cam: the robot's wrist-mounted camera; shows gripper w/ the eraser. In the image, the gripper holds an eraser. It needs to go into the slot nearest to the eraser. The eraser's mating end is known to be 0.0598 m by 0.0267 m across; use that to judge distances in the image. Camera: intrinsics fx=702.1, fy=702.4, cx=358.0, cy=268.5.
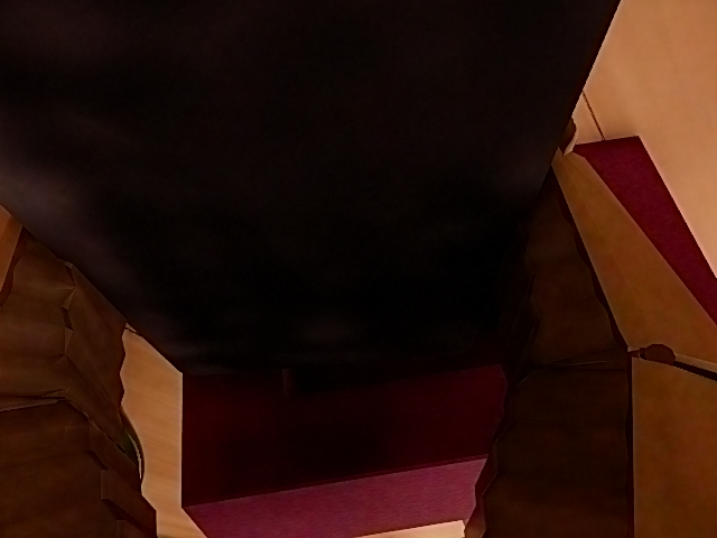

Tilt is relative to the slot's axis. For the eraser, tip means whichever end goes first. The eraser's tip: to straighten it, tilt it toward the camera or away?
Toward, by 11°.
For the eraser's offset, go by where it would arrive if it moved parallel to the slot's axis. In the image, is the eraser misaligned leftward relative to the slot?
Yes
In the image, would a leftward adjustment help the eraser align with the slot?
No
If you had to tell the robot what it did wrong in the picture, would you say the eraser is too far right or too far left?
I'd say it's too far left.
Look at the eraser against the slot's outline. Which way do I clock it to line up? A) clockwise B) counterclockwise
B
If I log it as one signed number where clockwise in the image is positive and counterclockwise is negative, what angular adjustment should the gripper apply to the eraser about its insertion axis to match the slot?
-4°
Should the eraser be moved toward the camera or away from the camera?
away from the camera
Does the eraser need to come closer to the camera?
No.
